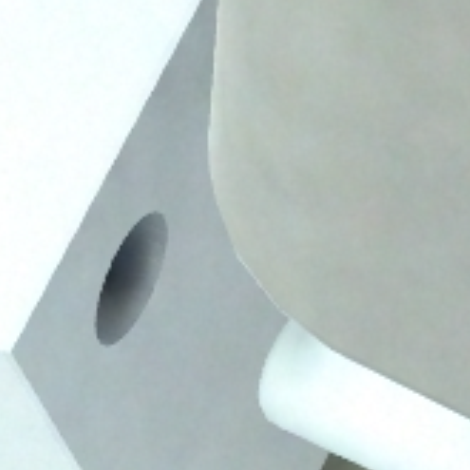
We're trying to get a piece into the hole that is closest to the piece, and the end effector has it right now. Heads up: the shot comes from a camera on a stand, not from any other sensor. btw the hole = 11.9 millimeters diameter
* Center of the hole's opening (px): (131, 278)
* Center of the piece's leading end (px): (281, 359)
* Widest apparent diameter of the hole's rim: 144 px
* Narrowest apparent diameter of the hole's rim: 50 px
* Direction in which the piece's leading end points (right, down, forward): [-0.87, -0.37, 0.33]
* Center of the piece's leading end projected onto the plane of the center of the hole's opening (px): (106, 286)
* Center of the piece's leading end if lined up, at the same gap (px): (305, 351)

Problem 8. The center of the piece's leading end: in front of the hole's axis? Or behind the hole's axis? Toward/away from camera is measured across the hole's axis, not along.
In front

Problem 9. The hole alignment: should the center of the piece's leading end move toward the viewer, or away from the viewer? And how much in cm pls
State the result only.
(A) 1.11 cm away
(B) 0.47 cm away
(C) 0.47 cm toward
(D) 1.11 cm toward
B
